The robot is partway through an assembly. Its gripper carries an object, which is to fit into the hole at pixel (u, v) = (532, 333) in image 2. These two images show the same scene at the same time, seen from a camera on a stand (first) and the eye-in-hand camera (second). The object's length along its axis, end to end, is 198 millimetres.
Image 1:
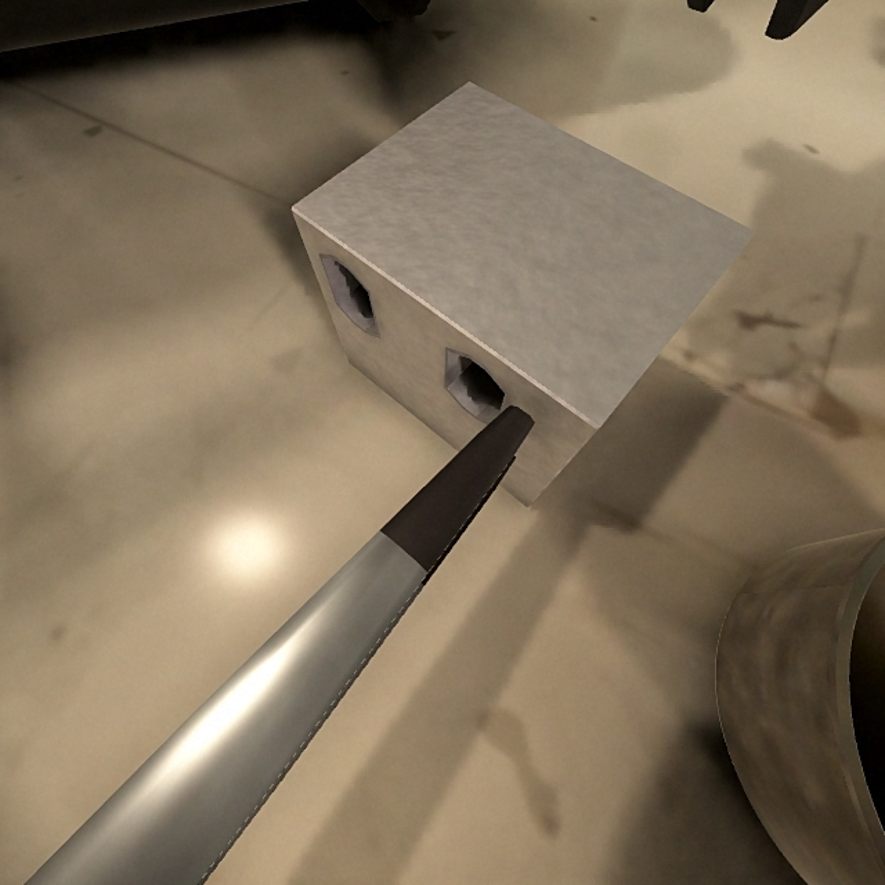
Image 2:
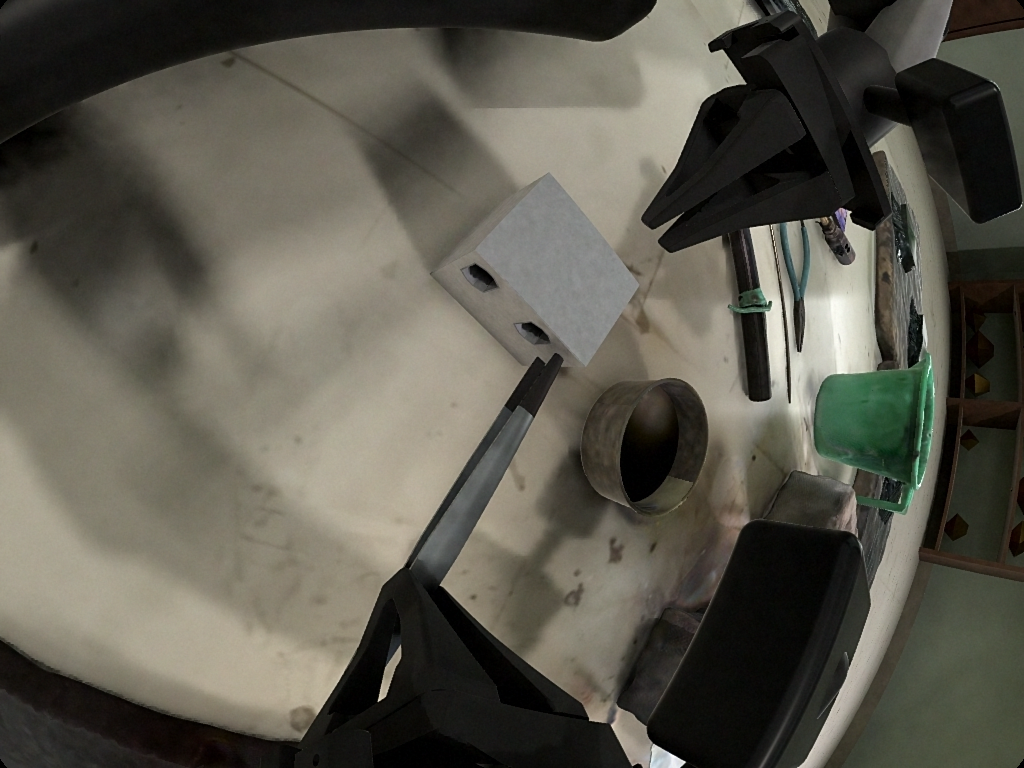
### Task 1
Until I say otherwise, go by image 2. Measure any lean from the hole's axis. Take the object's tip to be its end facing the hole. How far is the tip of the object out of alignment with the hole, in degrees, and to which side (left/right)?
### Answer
5 degrees, left

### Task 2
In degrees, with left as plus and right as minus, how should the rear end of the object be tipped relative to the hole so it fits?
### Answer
+5°

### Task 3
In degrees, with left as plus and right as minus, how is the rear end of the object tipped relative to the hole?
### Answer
-5°

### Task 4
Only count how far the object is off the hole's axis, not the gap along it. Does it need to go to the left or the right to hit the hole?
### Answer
left

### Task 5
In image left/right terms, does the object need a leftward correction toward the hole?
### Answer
Yes

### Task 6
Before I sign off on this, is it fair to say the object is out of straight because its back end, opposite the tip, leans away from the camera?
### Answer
No

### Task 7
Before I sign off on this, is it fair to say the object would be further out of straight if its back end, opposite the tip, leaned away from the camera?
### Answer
No

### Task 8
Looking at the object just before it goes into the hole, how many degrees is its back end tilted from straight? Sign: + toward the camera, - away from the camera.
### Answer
+6°

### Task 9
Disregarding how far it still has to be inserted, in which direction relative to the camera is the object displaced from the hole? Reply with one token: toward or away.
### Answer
away

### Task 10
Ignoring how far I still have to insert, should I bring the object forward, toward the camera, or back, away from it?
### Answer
I should bring it forward.

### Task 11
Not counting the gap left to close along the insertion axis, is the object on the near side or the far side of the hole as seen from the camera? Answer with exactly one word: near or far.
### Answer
far
